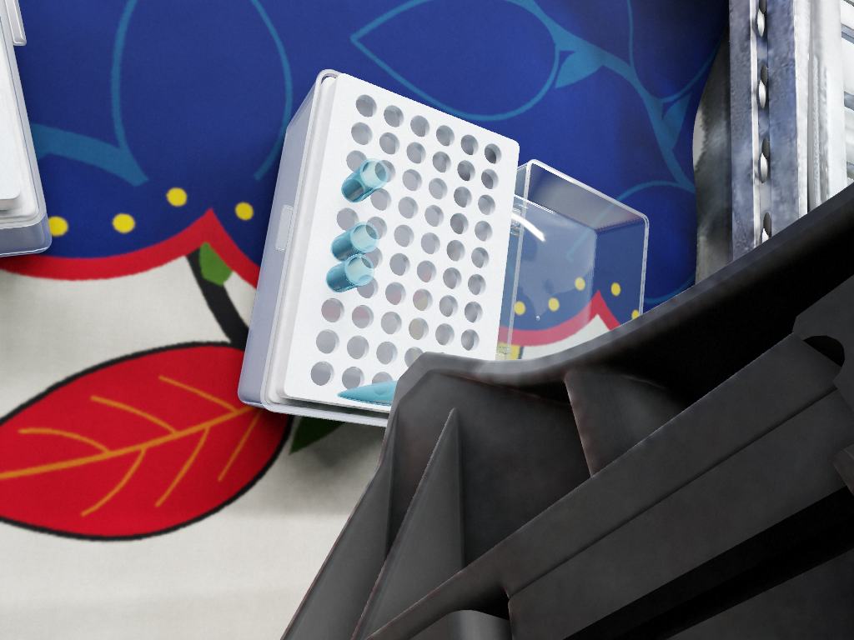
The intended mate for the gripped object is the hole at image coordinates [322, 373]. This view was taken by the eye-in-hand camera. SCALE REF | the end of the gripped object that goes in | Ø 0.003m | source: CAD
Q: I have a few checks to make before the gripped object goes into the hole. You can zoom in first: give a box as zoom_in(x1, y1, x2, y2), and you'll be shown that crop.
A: zoom_in(260, 350, 380, 470)
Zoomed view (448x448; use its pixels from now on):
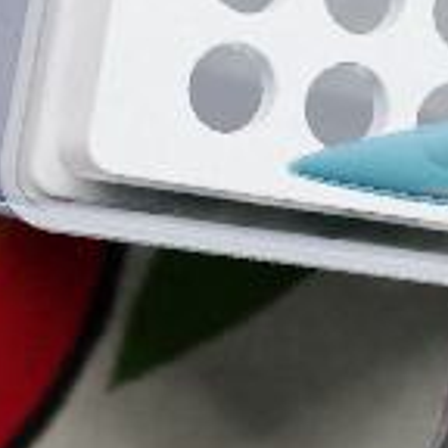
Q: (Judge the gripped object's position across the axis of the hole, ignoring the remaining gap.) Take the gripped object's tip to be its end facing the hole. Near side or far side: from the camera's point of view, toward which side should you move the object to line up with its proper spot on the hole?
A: Near side
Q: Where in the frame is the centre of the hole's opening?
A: [233, 89]
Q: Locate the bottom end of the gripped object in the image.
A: [294, 167]
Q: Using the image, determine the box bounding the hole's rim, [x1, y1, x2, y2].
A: [189, 43, 276, 135]
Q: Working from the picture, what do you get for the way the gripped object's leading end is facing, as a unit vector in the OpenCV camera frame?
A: [-0.47, 0.11, 0.88]
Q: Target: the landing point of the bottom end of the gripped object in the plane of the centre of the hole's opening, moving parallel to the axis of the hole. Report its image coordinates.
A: [281, 166]
